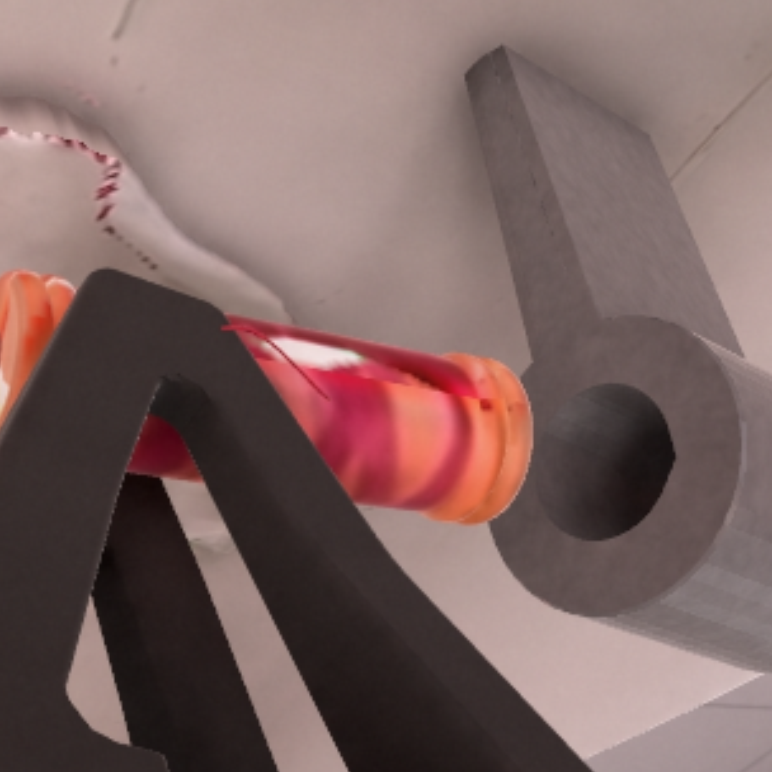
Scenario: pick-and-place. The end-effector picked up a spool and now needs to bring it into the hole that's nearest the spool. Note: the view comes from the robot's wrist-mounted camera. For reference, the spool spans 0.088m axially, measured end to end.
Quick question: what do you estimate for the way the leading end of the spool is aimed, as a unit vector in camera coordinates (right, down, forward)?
[0.91, 0.19, 0.37]
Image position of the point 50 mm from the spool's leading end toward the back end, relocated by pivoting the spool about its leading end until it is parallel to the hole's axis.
(141, 305)
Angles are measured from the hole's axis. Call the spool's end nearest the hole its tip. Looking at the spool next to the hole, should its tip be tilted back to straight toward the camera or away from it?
Its tip should be tilted back away from the camera.
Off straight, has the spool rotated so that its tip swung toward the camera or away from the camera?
Toward the camera
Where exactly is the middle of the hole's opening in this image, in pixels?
(602, 460)
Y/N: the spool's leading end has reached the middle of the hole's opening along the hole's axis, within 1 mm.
No
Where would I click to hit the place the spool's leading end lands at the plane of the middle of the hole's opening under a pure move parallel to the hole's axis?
(623, 497)
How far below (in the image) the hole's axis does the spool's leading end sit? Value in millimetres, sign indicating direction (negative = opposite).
3.3
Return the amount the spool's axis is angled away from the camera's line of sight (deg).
54°
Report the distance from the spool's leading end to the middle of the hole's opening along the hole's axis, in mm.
25.8 mm
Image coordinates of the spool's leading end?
(484, 442)
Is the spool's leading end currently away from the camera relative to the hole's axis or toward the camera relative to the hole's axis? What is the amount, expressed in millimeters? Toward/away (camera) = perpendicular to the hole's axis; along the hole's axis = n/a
Toward, 5.0 mm
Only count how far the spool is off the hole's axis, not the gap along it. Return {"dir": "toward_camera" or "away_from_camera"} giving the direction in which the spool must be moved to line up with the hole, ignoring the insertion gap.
{"dir": "away_from_camera"}
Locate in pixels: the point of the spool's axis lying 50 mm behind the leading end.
(79, 375)
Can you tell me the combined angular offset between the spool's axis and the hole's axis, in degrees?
14°
